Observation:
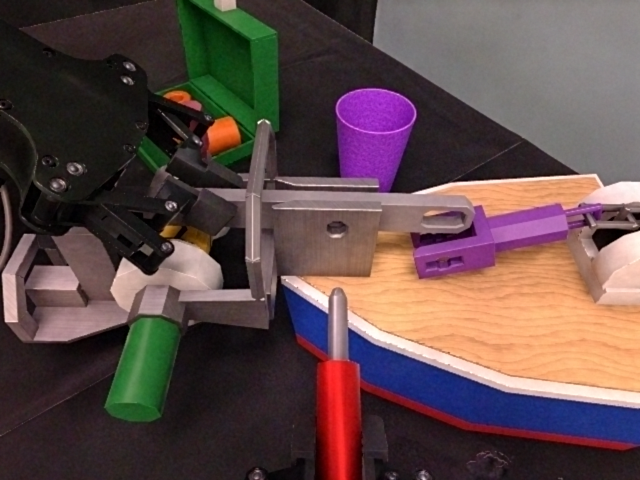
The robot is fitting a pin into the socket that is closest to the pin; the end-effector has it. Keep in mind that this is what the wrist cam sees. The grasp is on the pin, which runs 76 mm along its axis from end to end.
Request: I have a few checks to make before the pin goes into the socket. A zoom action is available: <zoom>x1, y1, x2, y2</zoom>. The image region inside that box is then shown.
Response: <zoom>270, 180, 440, 350</zoom>
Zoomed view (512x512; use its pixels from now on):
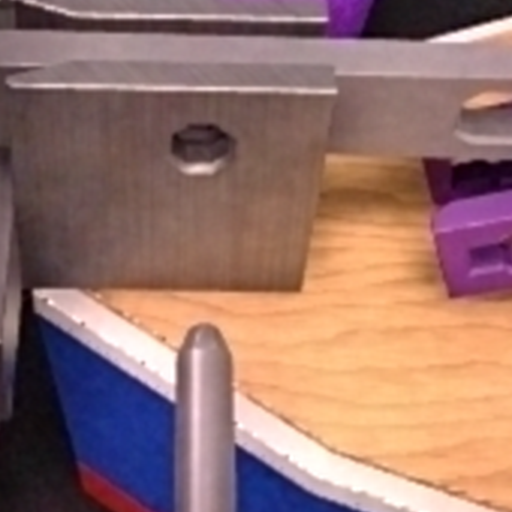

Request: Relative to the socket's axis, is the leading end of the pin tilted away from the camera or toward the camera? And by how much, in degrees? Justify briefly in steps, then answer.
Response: If it were straight, the pin would be seen about 55° from end-on
It's seen about 64° from end-on
Its back end leans 64 - 55 = 9° away from the camera, so its leading end points toward the camera
Answer: toward, 9 deg

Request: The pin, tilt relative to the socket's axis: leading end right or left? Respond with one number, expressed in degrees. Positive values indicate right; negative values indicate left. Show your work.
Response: Leading end at [204, 328]
20 mm back along its center line: [204, 461]
If it were straight, that would be at [206, 451]
The difference has a component of 2.0 px left
At about 7.44 px/mm, that's 2.0 / 7.44 = 0.3 mm
Its back end leans asin(0.3 / 20) = 1° that way, so its leading end points right
Answer: 1

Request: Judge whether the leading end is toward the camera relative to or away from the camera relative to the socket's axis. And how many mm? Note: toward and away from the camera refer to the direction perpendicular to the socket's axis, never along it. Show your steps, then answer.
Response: Leading end at [204, 328], socket at [200, 148]
Gap along the axis ≈ 32.1 mm
Pushed straight in, it lands at [200, 161]
Its miss has a component of 12.9 px away from the camera
Scale that way ≈ 4.24 px/mm
Offset = 12.9 / 4.24 = 3.0 mm
Answer: away, 3.0 mm
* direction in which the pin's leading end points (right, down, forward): [0.02, -0.85, 0.53]
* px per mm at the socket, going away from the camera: 4.3
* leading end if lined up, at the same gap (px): [204, 315]
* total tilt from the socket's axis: 9 deg
